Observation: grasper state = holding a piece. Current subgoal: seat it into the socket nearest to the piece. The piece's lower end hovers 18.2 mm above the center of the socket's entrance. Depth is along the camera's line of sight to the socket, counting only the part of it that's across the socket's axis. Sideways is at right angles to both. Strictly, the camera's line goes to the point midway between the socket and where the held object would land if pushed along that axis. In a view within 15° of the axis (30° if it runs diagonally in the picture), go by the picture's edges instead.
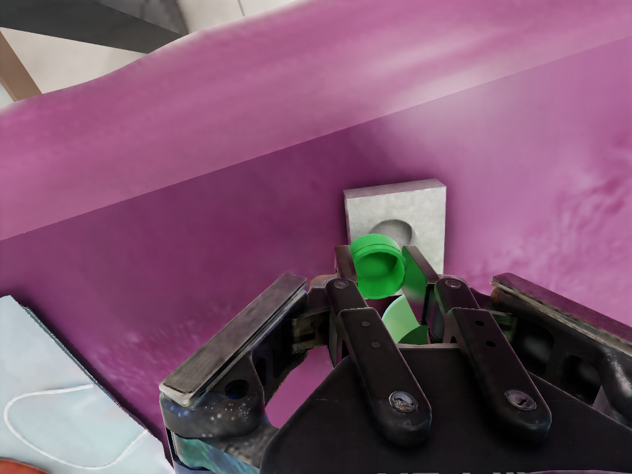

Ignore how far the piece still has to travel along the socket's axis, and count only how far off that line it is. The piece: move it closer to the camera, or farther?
Farther
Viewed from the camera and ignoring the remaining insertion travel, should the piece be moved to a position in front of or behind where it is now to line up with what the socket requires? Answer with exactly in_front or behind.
behind
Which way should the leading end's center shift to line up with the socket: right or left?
Right
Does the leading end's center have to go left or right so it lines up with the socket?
Right
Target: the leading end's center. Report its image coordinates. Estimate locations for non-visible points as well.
(371, 256)
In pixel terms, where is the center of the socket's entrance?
(390, 243)
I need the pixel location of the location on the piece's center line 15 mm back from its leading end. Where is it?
(376, 273)
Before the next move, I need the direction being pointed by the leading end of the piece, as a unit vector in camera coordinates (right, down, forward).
[-0.01, -0.49, 0.87]
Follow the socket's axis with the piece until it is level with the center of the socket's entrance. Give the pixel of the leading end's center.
(366, 241)
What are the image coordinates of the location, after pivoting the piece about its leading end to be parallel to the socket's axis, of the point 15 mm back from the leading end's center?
(377, 271)
